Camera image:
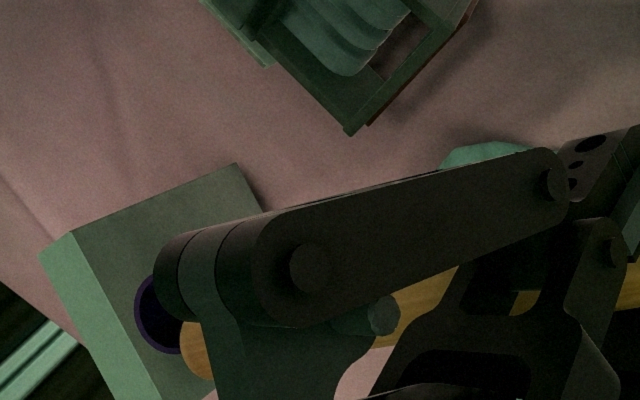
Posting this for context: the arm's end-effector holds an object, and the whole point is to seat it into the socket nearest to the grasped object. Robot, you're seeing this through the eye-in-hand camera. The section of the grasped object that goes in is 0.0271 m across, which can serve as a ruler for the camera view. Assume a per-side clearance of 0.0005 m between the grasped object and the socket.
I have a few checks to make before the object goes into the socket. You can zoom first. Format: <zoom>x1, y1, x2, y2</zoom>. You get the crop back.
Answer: <zoom>80, 170, 310, 400</zoom>
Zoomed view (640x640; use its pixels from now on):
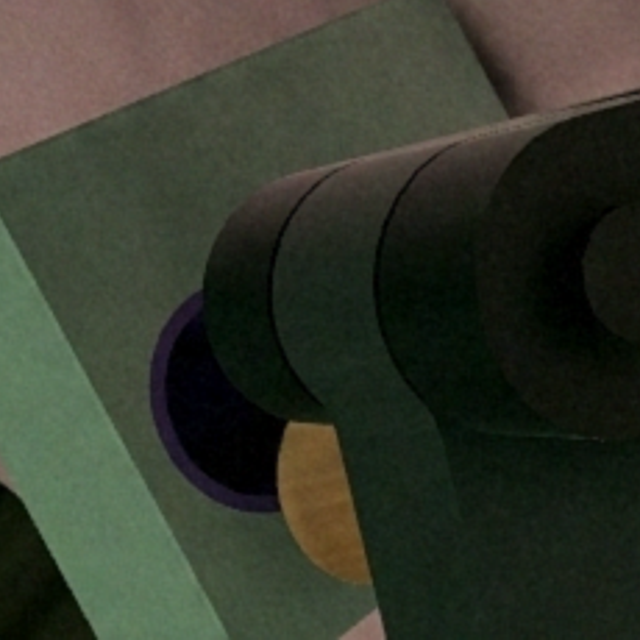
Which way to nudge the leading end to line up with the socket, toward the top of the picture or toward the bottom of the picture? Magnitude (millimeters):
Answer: up, 15.4 mm
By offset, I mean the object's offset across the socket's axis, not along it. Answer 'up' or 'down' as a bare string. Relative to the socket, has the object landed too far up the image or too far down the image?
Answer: down
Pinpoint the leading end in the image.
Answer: [354, 479]
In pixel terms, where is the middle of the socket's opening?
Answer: [258, 392]
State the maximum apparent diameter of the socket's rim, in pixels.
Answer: 205 px
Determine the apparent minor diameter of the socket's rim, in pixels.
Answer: 177 px
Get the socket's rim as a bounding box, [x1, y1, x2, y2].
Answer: [165, 293, 344, 496]
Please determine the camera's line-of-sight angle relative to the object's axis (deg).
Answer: 40°
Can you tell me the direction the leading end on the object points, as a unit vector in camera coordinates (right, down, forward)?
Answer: [-0.75, 0.29, 0.60]
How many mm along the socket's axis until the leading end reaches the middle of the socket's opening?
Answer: 14.7 mm
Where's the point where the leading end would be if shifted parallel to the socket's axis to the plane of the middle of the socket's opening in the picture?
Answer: [294, 500]
